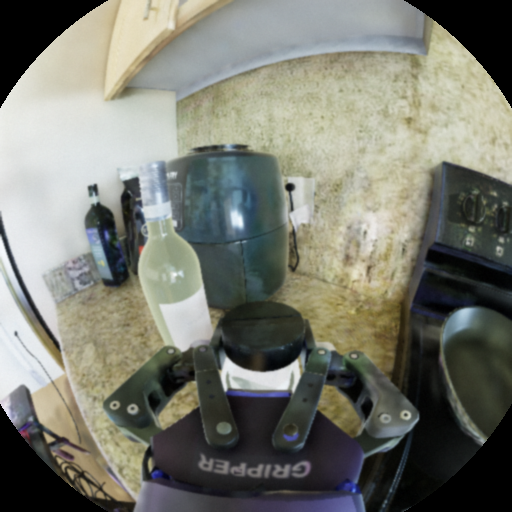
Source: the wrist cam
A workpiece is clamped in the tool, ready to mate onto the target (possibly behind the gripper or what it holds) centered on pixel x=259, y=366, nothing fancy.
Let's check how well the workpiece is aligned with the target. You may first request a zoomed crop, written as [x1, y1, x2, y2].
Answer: [190, 310, 320, 440]
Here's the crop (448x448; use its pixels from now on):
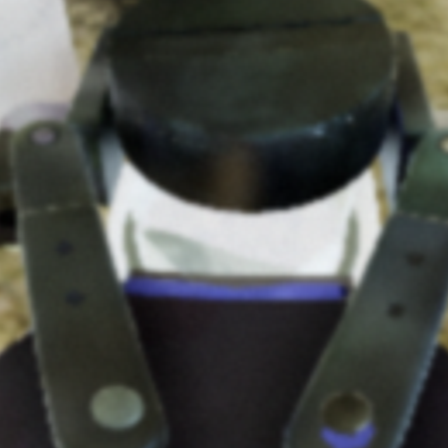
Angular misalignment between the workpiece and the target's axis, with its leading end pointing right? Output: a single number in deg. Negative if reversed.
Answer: 0
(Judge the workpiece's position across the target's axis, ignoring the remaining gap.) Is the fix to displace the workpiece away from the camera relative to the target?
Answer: No
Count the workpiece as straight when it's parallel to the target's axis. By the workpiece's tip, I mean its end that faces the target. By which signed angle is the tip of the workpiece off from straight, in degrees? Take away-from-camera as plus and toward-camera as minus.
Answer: -9°
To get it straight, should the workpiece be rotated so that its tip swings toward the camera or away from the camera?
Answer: Away from the camera
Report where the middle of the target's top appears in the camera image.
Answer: (240, 193)
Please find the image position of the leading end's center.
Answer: (252, 113)
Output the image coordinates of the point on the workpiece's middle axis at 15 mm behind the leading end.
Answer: (251, 56)
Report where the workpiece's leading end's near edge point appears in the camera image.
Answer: (254, 214)
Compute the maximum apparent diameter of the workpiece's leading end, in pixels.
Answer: 271 px
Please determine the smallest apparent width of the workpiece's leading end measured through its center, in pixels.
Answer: 177 px
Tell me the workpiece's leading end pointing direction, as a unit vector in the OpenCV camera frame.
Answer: [0.02, 0.96, 0.30]
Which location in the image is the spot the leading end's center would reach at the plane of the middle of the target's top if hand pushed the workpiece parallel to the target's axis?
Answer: (252, 169)
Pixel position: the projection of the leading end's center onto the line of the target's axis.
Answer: (239, 138)
